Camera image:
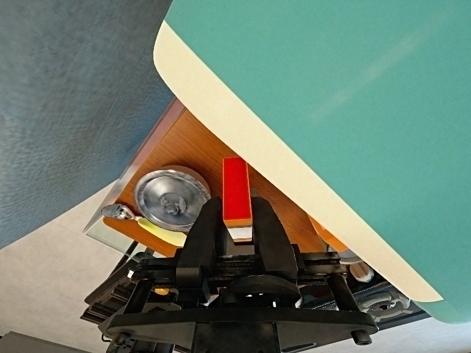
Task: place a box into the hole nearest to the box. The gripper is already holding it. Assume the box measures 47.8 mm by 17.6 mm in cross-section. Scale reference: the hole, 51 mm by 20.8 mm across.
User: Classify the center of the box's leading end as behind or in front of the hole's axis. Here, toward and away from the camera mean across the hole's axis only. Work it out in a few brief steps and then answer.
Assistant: Leading end at [241, 217], hole at [243, 218]
Gap along the axis ≈ 0.4 mm
Pushed straight in, it lands at [241, 217]
Its miss has a component of 1.6 px away from the viewer
Scale that way ≈ 0.95 px/mm
Offset = 1.6 / 0.95 = 1.7 mm
Final answer: Behind
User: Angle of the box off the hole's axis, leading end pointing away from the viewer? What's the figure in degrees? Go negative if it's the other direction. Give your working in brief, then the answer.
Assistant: Leading end at [241, 217]
50 mm back along its center line: [238, 198]
If it were straight, that would be at [238, 199]
The difference has a component of 0.6 px away from the viewer
At about 1.18 px/mm, that's 0.6 / 1.18 = 0.5 mm
Its tail end leans asin(0.5 / 50) = 1° that way, so its leading end points toward the viewer
Final answer: -1
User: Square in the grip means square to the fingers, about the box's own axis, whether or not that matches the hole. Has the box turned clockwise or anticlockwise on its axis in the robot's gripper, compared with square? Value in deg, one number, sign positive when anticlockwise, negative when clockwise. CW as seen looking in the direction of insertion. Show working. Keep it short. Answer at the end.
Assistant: Across its leading end, its midline runs from [233, 218] to [249, 217]
Square in the fingers, that would run from [233, 217] to [249, 217]
So it's rolled about 1° anticlockwise
Final answer: 1
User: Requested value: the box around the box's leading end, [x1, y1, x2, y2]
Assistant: [232, 196, 252, 242]
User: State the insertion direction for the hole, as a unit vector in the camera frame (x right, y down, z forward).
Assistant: [0.09, 0.51, 0.86]
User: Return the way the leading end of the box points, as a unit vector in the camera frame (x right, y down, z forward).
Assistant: [0.08, 0.52, 0.85]
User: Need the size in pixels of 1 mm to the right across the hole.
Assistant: 1.0
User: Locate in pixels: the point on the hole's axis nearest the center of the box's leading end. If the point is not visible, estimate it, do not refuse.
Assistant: [243, 218]
